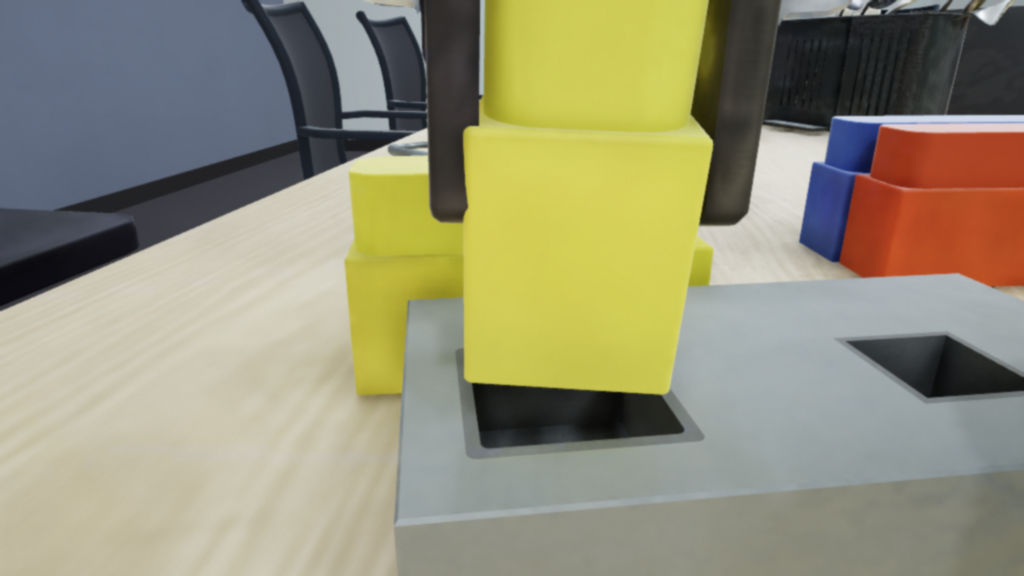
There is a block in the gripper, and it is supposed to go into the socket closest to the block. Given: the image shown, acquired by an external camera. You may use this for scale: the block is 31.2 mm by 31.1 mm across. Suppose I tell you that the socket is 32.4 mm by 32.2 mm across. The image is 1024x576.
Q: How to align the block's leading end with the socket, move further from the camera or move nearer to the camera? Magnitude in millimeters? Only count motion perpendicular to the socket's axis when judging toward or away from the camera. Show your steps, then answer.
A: Bottom at (565, 334), socket at (564, 388)
Gap along the axis ≈ 10.2 mm
Pushed straight in, it lands at (563, 386)
Its miss has a component of 1.5 px further from the camera
Scale that way ≈ 2.81 px/mm
Offset = 1.5 / 2.81 = 0.5 mm
=> 0.5 mm nearer

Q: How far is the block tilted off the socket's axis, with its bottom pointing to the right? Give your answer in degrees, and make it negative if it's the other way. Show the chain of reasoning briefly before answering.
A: Bottom at (565, 334)
50 mm back along its center line: (590, 19)
If it were straight, that would be at (575, 18)
The difference has a component of 14.9 px to the right
At about 7.21 px/mm, that's 14.9 / 7.21 = 2.1 mm
Its upper end leans asin(2.1 / 50) = 2° that way, so its bottom points to the left
=> -2

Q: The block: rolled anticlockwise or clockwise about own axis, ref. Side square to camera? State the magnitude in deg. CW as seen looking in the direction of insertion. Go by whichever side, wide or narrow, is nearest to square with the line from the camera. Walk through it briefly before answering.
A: Across its bottom, its midline runs from (475, 329) to (656, 339)
Square to the camera, that would run from (475, 326) to (656, 342)
So it's rolled about 3° anticlockwise
=> 3° anticlockwise

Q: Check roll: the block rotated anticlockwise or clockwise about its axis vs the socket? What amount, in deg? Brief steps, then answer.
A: Across its bottom, its midline runs from (475, 329) to (656, 339)
Matched to the socket, that would run from (474, 338) to (652, 330)
So it's rolled about 11° clockwise
=> 11° clockwise

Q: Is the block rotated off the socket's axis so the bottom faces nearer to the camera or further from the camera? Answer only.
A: further

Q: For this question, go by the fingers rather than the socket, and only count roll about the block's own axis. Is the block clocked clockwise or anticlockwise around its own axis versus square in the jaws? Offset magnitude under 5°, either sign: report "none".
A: clockwise
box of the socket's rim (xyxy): [467, 343, 687, 449]
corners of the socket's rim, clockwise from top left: (467, 353), (625, 343), (687, 433), (481, 449)
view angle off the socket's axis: 60°
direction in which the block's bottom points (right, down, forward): [-0.03, 0.88, 0.47]
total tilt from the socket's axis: 7°
